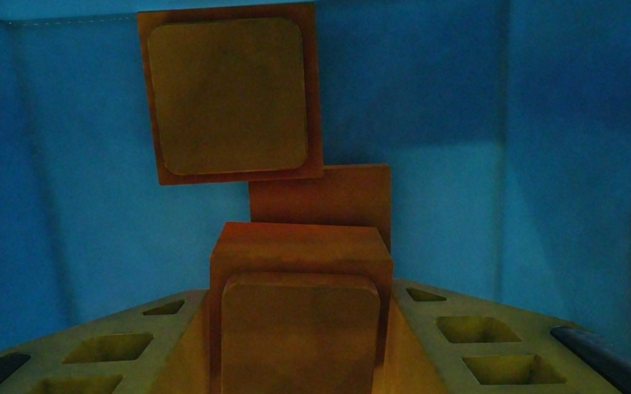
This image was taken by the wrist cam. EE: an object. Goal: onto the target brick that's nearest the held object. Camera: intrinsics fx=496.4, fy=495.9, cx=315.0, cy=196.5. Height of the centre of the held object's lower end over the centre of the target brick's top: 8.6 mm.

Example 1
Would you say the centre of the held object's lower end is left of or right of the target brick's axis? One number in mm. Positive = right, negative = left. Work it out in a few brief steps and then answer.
Leading end at [298, 293], target brick at [324, 301]
Gap along the axis ≈ 8.6 mm
Pushed straight on, it lands at [299, 277]
Its miss has a component of 24.6 px left
Scale that way ≈ 4.23 px/mm
Offset = 24.6 / 4.23 = 5.8 mm
So: -5.8
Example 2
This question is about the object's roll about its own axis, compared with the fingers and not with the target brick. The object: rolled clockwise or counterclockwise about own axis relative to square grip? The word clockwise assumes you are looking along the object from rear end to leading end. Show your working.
Across its leading end, its midline runs from [224, 291] to [371, 296]
Square in the fingers, that would run from [224, 297] to [371, 290]
So it's rolled about 5° clockwise
So: clockwise
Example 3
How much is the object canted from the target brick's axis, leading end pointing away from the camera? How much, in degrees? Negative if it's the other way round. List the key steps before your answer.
If it were straight, the object would be seen about 25° from end-on
It's seen about 26° from end-on
Its rear end leans 26 - 25 = 1° away from the camera, so its leading end points towards the camera
So: -1
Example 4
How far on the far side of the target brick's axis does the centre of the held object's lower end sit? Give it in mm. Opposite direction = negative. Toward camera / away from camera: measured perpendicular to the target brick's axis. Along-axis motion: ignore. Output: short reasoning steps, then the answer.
Leading end at [298, 293], target brick at [324, 301]
Gap along the axis ≈ 8.6 mm
Pushed straight on, it lands at [299, 277]
Its miss has a component of 24.2 px towards the camera
Scale that way ≈ 3.9 px/mm
Offset = 24.2 / 3.9 = 6.2 mm
So: -6.2
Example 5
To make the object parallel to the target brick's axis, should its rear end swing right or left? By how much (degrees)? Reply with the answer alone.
1 degree left
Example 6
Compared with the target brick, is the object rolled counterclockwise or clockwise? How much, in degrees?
5 degrees clockwise
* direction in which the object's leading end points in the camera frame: [-0.04, -0.25, 0.97]
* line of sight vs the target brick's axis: 26 degrees
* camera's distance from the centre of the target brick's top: 12.1 cm
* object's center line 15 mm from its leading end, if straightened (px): [296, 328]
